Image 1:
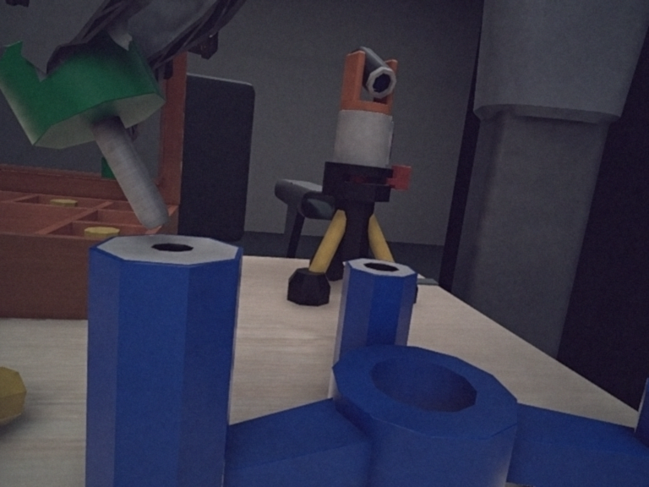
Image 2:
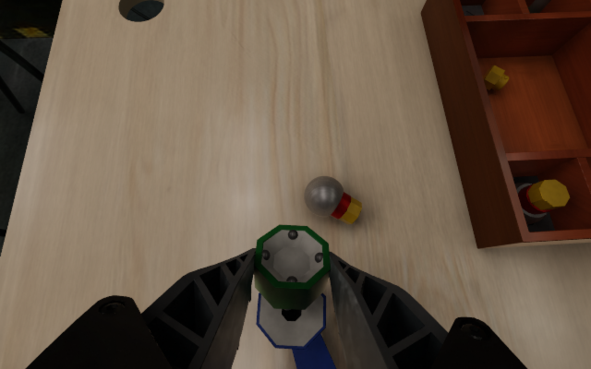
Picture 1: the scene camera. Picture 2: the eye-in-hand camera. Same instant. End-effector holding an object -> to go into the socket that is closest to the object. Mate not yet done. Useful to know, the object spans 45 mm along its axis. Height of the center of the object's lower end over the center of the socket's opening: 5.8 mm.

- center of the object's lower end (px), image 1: (159, 226)
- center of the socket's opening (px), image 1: (172, 247)
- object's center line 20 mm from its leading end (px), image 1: (120, 153)
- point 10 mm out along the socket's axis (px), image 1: (174, 209)
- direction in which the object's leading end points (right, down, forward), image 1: [0.41, 0.89, 0.19]
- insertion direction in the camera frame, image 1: [-0.11, 0.98, 0.18]
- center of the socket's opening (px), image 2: (291, 310)
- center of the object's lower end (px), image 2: (287, 305)
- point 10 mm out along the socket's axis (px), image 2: (291, 312)
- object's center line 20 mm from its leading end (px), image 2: (289, 285)
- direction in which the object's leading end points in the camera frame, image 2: [-0.07, 0.74, 0.67]
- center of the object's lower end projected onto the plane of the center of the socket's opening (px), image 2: (287, 304)
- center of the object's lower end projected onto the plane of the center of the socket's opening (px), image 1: (158, 248)
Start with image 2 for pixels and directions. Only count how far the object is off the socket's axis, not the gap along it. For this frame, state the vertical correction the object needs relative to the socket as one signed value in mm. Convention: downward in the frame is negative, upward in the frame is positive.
-3.1 mm
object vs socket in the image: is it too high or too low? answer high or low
high
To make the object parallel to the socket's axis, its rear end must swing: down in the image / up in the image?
down
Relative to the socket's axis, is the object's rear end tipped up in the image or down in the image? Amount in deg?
30° up
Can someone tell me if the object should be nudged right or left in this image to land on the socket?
It should be nudged right.
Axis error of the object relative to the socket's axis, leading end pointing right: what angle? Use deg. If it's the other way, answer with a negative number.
-3
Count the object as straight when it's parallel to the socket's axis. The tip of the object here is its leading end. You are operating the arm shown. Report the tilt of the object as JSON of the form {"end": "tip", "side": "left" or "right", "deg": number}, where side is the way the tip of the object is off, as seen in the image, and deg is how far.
{"end": "tip", "side": "left", "deg": 3}
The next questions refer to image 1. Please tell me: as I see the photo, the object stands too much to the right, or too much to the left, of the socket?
Too much to the left
